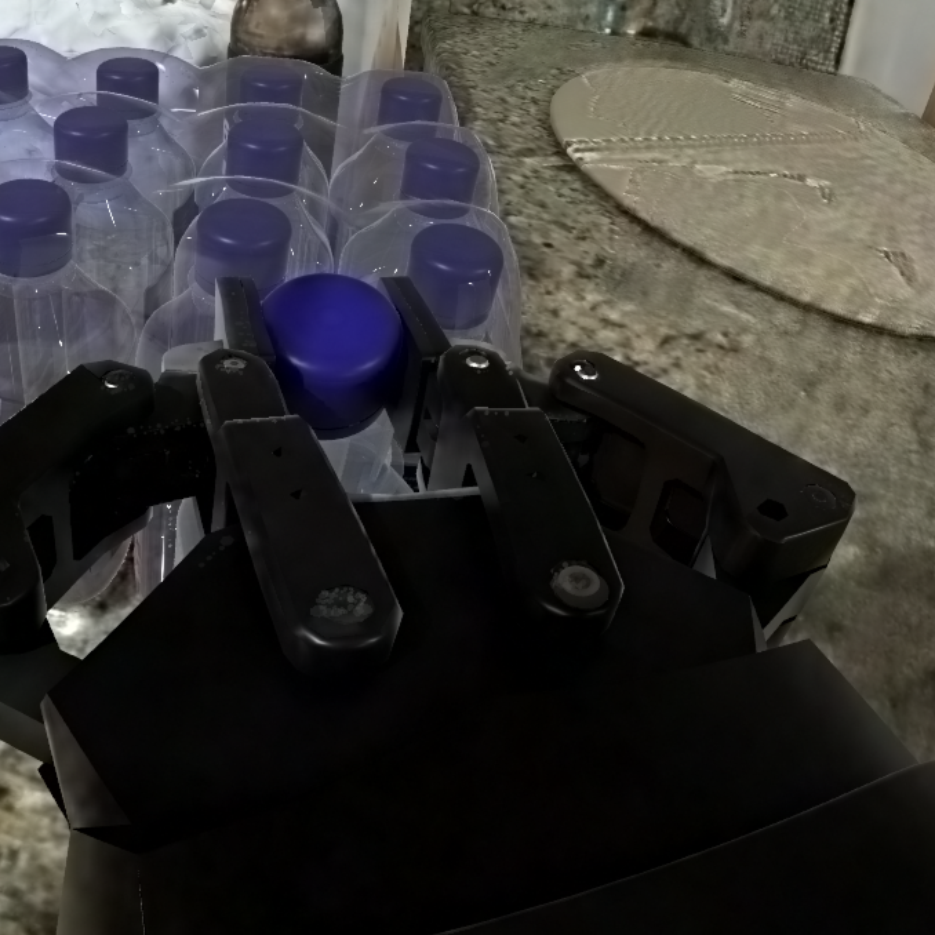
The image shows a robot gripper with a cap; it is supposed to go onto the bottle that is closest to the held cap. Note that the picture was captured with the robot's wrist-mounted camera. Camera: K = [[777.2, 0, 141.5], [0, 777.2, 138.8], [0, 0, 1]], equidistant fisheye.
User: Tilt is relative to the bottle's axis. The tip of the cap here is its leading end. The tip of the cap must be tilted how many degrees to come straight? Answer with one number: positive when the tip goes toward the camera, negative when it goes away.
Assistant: +9°
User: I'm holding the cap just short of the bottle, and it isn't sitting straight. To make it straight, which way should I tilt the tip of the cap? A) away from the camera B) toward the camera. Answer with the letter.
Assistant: B
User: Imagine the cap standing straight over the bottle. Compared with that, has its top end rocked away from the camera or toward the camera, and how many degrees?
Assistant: Toward the camera, 9 degrees.
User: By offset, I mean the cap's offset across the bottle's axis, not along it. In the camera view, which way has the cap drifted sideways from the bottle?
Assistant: To the left
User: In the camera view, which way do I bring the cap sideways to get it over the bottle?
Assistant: To the right
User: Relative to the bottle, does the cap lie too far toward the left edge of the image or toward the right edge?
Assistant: It lies too far toward the left edge.
